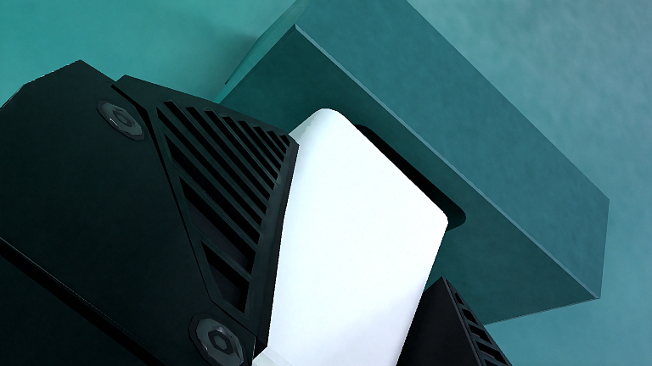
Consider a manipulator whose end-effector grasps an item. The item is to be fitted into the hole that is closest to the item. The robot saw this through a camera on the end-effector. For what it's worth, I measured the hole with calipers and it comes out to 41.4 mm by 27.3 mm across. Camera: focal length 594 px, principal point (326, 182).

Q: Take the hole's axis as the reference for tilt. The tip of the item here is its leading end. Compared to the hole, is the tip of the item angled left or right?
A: Right.
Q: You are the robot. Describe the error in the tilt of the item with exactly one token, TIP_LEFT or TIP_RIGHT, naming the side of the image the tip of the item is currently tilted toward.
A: TIP_RIGHT
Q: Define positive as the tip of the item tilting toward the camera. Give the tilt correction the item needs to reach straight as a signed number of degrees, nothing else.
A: 4
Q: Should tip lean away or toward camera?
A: toward
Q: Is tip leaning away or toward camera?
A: away
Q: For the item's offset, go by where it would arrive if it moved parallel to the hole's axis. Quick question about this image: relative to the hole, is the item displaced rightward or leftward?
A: It's displaced leftward.
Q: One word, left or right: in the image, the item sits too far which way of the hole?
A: left
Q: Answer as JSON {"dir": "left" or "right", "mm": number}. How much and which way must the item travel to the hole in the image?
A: {"dir": "right", "mm": 6}
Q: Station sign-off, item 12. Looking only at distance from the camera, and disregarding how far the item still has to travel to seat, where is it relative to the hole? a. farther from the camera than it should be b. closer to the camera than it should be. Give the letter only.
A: b
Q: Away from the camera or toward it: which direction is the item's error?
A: Toward the camera.
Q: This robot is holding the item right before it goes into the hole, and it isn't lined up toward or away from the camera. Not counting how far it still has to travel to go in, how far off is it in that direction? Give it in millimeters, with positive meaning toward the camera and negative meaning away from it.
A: +18 mm
